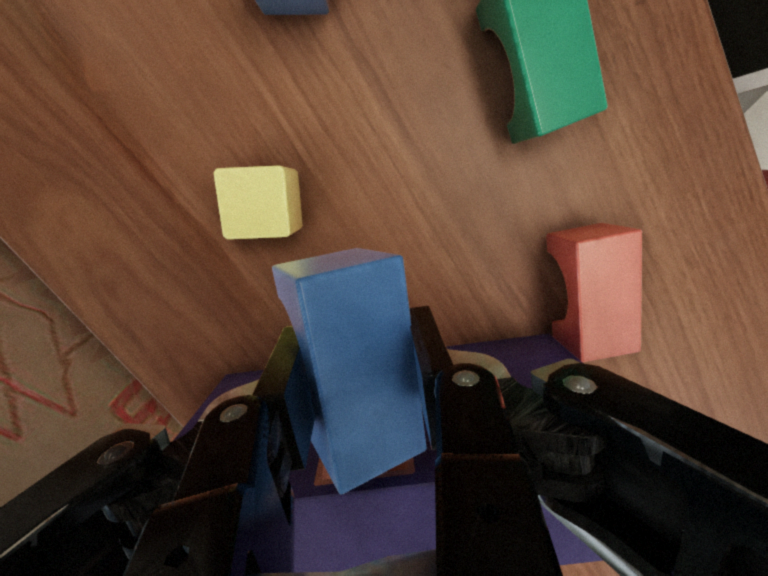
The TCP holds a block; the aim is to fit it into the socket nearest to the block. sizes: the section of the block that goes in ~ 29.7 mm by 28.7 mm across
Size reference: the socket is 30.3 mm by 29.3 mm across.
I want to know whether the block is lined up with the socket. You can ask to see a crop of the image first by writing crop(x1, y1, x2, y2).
crop(140, 136, 580, 576)
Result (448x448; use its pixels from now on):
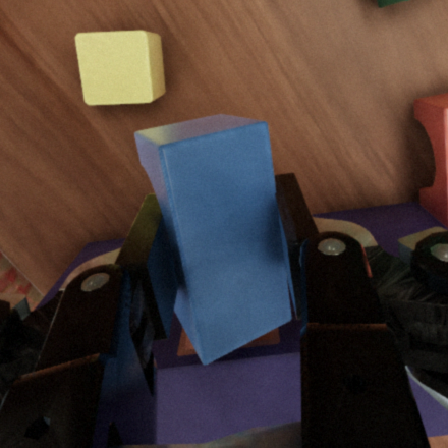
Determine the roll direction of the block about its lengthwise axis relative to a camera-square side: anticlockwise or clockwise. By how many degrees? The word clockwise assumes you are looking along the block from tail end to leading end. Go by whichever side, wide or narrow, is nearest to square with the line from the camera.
18° anticlockwise
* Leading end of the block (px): [229, 314]
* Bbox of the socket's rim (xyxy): [184, 281, 273, 350]
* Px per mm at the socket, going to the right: 2.8
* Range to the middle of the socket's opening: 14.4 cm
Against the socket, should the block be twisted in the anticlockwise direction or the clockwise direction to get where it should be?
clockwise
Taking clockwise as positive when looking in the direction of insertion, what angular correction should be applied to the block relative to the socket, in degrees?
27°
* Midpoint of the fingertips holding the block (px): [226, 209]
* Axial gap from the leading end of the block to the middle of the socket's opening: 12.5 mm
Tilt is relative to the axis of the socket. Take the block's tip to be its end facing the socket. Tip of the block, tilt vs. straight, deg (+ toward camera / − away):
2°
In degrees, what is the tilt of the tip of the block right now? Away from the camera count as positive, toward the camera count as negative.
-2°
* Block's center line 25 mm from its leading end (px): [216, 242]
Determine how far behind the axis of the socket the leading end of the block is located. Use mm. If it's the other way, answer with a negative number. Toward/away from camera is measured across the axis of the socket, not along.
-16.0
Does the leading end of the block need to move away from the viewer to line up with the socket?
Yes
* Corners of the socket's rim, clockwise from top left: [195, 290], [267, 281], [273, 339], [184, 350]
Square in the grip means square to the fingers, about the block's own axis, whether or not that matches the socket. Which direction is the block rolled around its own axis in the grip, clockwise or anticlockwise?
Anticlockwise
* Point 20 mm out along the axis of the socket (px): [221, 264]
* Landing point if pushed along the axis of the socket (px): [234, 345]
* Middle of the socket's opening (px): [229, 312]
